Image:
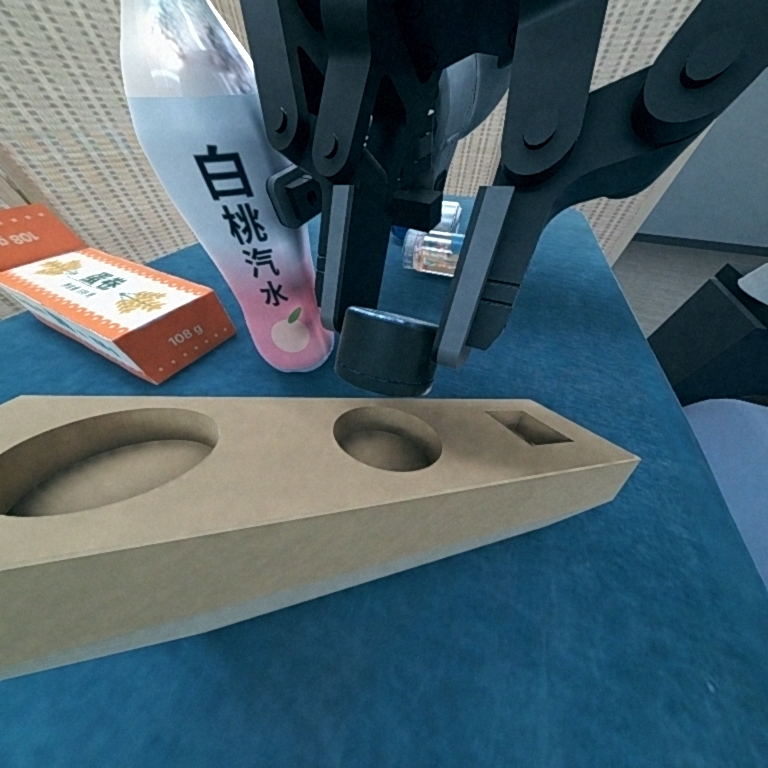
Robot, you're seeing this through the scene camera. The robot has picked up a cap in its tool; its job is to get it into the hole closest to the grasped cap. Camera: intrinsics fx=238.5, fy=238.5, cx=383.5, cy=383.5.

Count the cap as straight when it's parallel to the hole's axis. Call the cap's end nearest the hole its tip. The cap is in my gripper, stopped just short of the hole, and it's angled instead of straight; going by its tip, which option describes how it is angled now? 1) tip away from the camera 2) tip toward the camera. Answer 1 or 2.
2
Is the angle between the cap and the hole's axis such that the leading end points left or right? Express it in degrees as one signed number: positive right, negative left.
-2
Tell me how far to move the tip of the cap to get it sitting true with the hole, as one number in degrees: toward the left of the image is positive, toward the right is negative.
-2°
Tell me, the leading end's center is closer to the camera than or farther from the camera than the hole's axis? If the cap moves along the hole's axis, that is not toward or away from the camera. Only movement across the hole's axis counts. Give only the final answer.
farther
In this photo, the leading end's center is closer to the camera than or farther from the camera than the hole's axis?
farther
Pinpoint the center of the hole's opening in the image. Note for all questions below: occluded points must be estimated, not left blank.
[388, 432]
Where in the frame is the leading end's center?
[383, 377]
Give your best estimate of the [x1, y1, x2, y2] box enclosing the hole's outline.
[333, 406, 442, 471]
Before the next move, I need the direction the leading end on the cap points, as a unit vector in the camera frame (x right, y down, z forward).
[-0.21, 0.92, 0.32]
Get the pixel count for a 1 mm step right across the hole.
3.0
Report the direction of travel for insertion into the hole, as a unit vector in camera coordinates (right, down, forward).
[-0.18, 0.92, 0.36]
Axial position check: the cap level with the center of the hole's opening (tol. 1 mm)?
no
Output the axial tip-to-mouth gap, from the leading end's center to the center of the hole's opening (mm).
18.0
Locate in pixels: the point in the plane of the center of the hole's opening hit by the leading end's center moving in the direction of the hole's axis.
[373, 425]
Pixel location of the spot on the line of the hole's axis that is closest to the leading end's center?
[399, 383]
